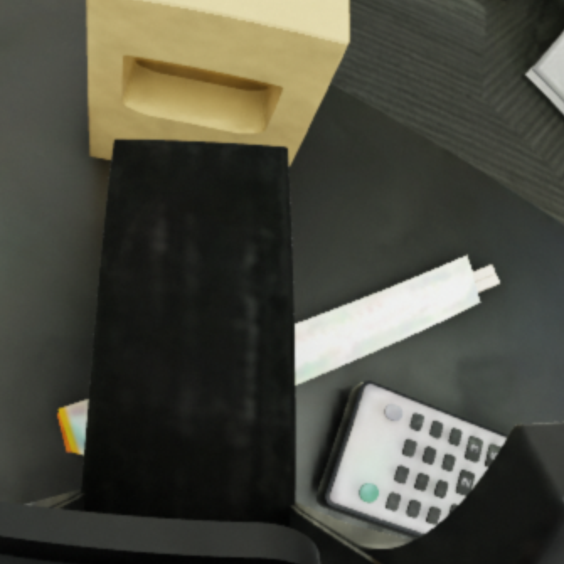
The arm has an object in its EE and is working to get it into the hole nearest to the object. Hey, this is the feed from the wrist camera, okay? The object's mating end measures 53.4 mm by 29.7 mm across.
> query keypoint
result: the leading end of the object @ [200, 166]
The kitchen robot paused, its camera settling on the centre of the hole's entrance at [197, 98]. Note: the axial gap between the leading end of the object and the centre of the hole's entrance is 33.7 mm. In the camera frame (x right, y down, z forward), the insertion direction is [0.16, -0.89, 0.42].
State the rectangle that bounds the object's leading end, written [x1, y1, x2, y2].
[113, 136, 288, 192]
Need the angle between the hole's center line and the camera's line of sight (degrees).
51°
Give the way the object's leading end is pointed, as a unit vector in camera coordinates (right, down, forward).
[0.05, -0.90, 0.43]
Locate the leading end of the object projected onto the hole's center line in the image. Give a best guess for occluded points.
[182, 175]
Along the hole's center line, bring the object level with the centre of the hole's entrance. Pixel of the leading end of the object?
[214, 87]
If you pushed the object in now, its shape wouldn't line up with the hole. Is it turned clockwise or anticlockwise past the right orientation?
It's turned anticlockwise past it.
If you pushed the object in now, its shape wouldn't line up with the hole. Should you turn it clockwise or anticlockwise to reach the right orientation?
Turn it clockwise.
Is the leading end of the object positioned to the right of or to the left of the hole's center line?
right
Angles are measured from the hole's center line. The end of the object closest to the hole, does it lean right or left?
It leans left.
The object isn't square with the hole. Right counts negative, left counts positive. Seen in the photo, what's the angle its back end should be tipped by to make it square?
7°
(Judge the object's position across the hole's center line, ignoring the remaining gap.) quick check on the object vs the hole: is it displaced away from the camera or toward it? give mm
toward the camera, 7.7 mm
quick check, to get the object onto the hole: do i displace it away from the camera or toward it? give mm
away from the camera, 7.7 mm
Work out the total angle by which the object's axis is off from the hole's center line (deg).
7°
